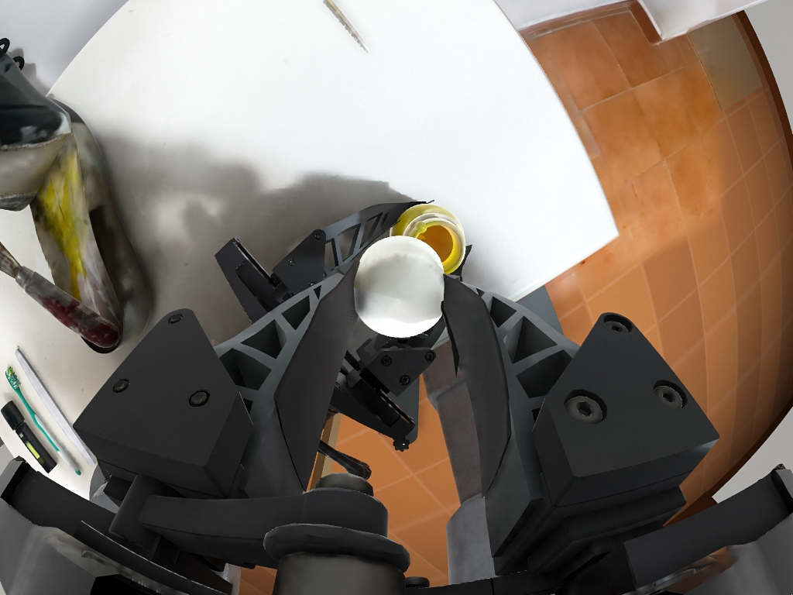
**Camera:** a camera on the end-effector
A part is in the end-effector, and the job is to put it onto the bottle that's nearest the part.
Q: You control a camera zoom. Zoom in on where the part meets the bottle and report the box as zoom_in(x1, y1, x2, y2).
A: zoom_in(250, 160, 510, 420)
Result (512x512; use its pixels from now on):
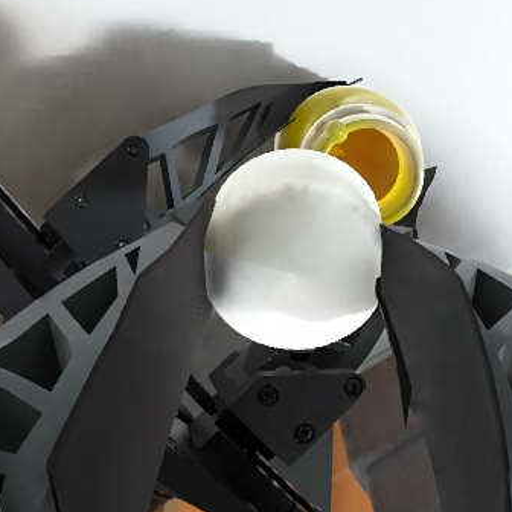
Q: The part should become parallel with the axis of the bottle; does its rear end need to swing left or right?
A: right
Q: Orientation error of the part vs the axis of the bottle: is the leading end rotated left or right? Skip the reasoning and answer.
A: right
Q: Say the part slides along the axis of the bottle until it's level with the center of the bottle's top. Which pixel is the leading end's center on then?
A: [288, 201]
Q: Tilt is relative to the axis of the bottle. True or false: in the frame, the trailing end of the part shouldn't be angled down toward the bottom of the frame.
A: True
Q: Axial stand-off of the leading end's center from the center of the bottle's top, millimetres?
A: Hard to tell when looking along the axis: probably 25 to 41 mm. A side view would help.
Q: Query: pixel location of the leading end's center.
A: [295, 229]
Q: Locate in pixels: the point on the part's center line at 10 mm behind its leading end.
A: [294, 255]
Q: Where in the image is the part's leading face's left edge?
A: [210, 228]
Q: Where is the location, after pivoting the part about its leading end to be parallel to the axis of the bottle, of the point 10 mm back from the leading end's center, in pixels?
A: [298, 241]
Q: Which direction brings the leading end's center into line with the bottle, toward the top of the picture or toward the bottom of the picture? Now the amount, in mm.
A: up, 6.8 mm
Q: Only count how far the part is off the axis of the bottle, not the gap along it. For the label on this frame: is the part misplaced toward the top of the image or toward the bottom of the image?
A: Bottom
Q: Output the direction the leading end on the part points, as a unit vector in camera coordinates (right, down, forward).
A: [0.02, -0.48, 0.87]
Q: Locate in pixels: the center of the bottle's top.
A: [367, 172]
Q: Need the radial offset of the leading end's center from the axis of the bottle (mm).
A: 19.4 mm
